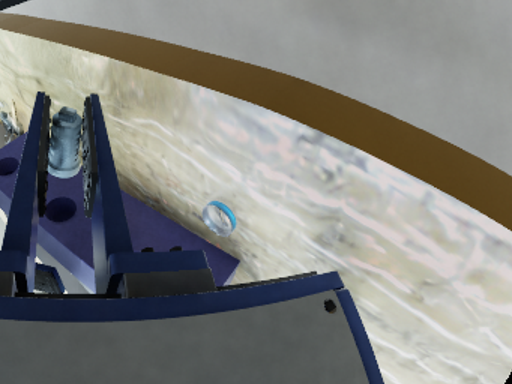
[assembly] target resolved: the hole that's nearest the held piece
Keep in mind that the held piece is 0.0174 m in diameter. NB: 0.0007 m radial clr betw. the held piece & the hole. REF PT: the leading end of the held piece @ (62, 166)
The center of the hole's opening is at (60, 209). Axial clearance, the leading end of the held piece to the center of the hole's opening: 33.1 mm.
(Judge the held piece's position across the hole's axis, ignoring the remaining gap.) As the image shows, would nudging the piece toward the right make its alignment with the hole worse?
Yes

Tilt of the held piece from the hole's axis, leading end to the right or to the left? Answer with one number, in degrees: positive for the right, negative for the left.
-14

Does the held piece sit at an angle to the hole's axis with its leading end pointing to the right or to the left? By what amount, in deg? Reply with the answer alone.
left, 14°

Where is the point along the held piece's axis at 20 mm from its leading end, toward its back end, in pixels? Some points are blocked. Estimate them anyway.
(65, 134)

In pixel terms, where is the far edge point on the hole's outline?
(57, 197)

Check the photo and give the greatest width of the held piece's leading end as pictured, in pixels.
35 px

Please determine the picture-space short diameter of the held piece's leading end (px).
23 px

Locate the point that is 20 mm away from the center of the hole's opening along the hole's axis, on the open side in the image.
(53, 185)

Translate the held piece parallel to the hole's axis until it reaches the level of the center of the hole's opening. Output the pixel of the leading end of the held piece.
(73, 207)

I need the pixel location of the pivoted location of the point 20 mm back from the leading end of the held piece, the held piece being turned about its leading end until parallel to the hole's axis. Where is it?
(54, 135)
